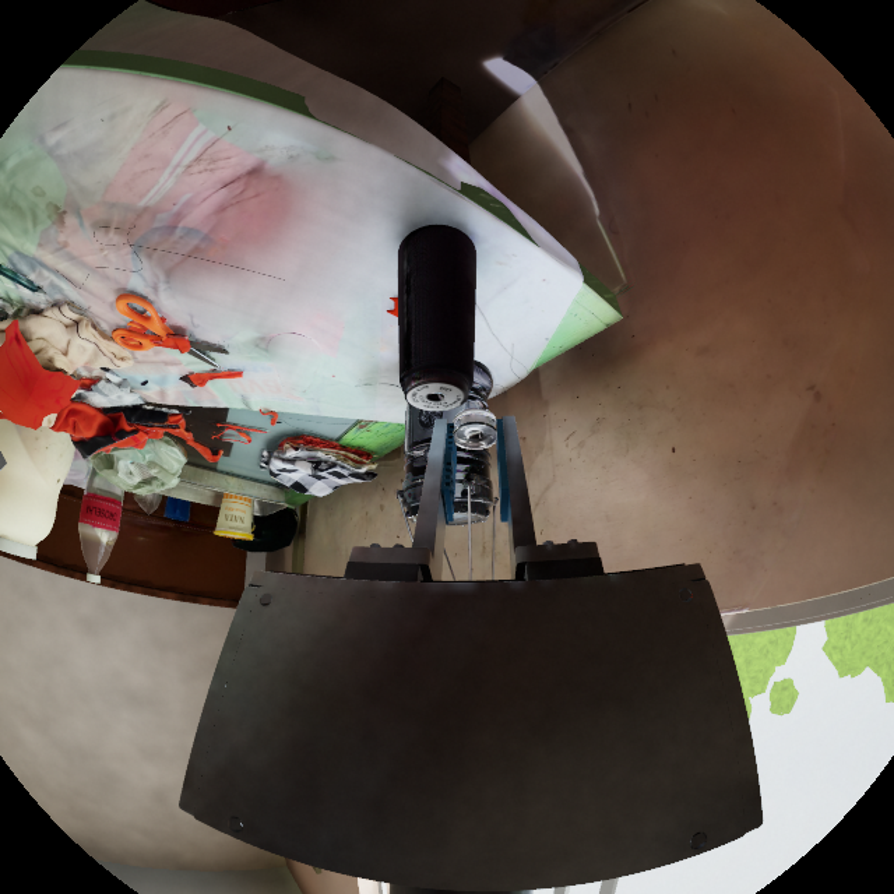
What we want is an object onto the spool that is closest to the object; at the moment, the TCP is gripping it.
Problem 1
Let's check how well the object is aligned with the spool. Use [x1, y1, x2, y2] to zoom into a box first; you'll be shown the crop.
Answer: [400, 310, 650, 560]
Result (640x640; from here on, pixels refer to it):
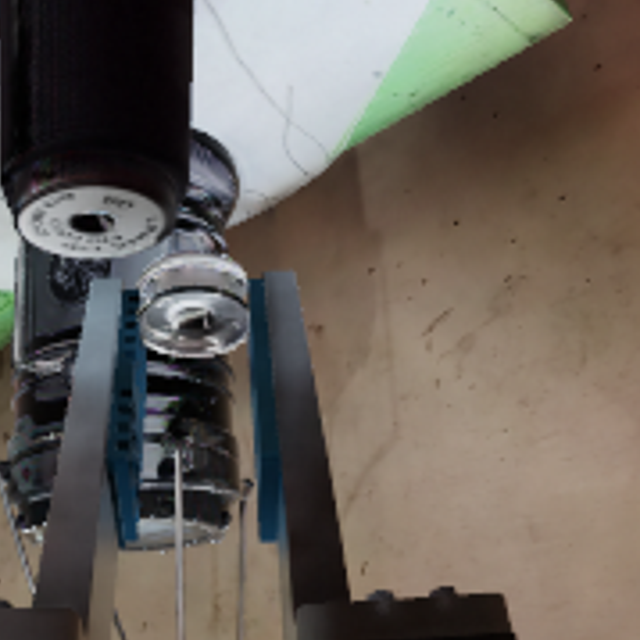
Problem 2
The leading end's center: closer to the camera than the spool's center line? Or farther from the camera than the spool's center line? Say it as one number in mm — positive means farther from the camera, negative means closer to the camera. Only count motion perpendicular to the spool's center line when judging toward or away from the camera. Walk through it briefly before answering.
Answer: Leading end at [192, 284], spool at [94, 222]
Gap along the axis ≈ 11.9 mm
Pushed straight on, it lands at [190, 229]
Its miss has a component of 7.8 px farther from the camera
Scale that way ≈ 2.45 px/mm
Offset = 7.8 / 2.45 = 3.2 mm
Answer: 3.2
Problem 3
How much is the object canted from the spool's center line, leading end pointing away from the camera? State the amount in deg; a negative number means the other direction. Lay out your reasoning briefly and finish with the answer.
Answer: If it were straight, the object would be seen about 65° from end-on
It's seen about 53° from end-on
Its tail end leans 65 - 53 = 12° closer to the camera, so its leading end points farther from the camera
Answer: 12
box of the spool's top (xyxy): [12, 180, 177, 259]
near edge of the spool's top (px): [90, 179]
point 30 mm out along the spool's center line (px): [93, 368]
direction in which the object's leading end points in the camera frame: [0.02, -0.84, 0.54]
